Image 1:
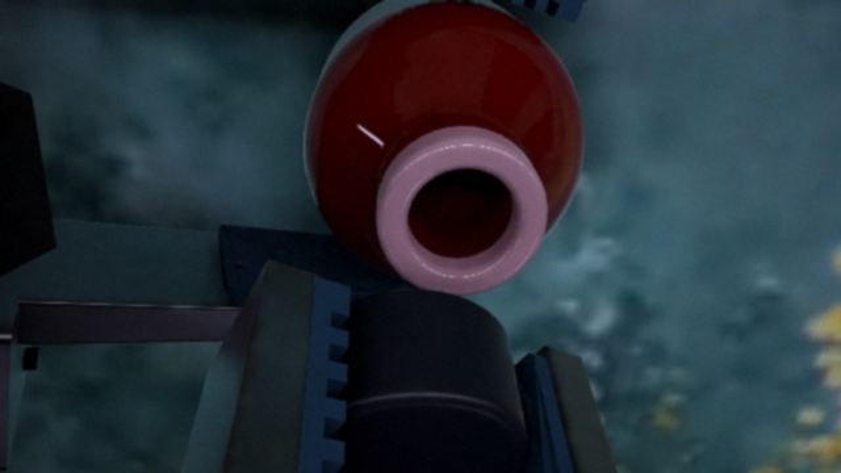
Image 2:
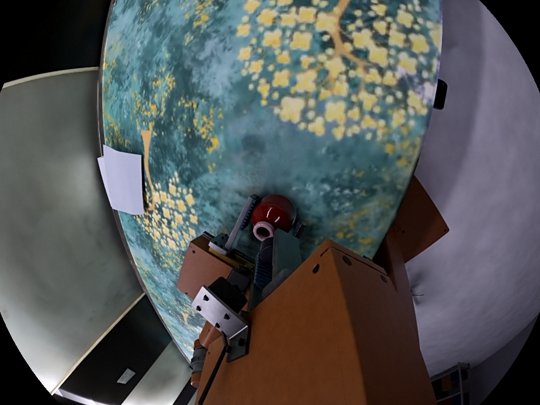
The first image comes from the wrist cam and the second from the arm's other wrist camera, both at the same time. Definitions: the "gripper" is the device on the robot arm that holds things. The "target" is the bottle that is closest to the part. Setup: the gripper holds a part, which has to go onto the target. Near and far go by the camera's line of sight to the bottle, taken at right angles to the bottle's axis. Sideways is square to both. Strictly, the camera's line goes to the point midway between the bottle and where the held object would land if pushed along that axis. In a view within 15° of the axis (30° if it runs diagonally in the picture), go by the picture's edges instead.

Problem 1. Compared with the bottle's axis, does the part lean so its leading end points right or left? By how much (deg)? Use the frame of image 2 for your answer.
13° left
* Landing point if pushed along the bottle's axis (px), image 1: x=404, y=324
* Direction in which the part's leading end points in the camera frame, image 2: [0.08, -0.45, 0.89]
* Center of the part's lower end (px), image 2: x=274, y=247
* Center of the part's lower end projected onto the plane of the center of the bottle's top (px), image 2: x=276, y=242
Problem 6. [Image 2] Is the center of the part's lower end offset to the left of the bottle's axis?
No
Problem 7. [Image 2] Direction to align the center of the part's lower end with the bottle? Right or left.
Left
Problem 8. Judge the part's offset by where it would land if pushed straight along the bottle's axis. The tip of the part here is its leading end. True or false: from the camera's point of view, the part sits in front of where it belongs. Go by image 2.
False
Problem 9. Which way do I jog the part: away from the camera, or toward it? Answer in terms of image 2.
toward
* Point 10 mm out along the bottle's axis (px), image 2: x=259, y=239
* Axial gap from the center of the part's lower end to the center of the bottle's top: 7 mm
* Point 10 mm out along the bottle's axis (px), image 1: x=472, y=264
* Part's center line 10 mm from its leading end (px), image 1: x=410, y=431
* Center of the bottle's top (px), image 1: x=462, y=224
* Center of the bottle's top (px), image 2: x=262, y=233
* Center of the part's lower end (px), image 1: x=406, y=359
